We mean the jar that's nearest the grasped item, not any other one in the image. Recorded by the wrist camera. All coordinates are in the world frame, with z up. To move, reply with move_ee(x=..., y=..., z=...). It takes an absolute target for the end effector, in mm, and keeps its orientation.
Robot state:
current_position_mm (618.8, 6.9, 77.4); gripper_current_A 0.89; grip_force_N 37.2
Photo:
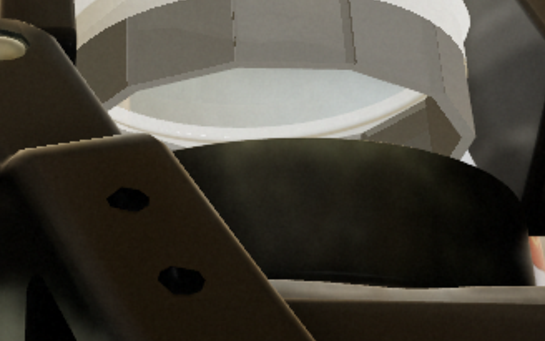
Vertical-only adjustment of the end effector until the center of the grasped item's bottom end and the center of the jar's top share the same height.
move_ee(x=618.8, y=6.9, z=67.4)

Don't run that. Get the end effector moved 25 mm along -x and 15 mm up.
move_ee(x=593.8, y=6.9, z=92.4)
